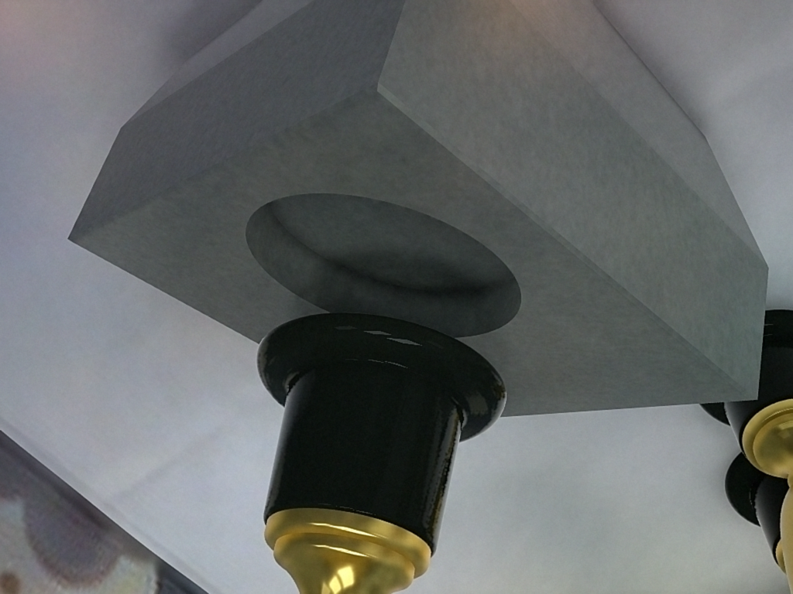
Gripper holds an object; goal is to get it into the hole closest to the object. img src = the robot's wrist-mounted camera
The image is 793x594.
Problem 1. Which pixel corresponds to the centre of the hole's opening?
[381, 274]
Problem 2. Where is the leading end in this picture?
[380, 380]
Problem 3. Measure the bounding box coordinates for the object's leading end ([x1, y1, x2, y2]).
[257, 311, 506, 436]
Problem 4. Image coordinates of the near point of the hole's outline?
[398, 205]
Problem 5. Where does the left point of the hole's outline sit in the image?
[245, 235]
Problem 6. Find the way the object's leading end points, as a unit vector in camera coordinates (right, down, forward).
[0.17, -0.83, 0.54]
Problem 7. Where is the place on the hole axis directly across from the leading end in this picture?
[359, 348]
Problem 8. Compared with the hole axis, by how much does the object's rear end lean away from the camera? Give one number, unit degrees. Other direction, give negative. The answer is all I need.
-8
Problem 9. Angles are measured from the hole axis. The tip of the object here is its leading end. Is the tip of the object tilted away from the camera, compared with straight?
Yes
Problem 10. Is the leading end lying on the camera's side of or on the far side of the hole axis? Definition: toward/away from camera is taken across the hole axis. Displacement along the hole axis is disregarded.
Far side
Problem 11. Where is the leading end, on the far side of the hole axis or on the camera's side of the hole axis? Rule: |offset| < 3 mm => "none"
Far side
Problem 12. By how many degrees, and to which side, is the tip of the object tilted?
4° to the left
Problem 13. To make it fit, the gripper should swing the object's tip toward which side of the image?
Right
